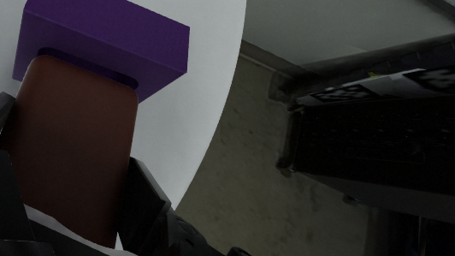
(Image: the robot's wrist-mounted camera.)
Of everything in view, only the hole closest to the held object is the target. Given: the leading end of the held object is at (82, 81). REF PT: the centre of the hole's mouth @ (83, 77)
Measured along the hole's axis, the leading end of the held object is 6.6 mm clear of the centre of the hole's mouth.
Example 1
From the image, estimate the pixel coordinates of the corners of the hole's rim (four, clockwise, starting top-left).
(40, 43), (144, 82), (116, 103), (30, 73)
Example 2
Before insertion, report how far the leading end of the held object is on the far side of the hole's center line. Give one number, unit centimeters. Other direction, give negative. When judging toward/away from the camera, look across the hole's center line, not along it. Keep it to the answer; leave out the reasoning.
-0.84
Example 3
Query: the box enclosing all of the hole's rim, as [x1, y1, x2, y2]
[30, 43, 144, 103]
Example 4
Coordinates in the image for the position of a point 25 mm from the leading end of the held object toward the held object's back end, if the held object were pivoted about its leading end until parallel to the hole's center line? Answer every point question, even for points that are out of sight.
(70, 126)
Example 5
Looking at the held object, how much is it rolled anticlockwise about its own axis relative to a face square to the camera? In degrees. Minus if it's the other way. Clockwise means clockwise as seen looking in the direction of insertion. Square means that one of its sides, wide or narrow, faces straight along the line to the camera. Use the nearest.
-10
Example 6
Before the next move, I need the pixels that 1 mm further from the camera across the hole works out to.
0.8
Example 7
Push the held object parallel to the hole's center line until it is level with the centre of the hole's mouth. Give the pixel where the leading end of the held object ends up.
(85, 70)
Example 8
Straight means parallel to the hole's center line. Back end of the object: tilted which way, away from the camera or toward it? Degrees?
Toward the camera, 2°
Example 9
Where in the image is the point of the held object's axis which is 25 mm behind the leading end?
(69, 126)
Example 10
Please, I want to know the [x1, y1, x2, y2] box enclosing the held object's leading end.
[34, 49, 137, 106]
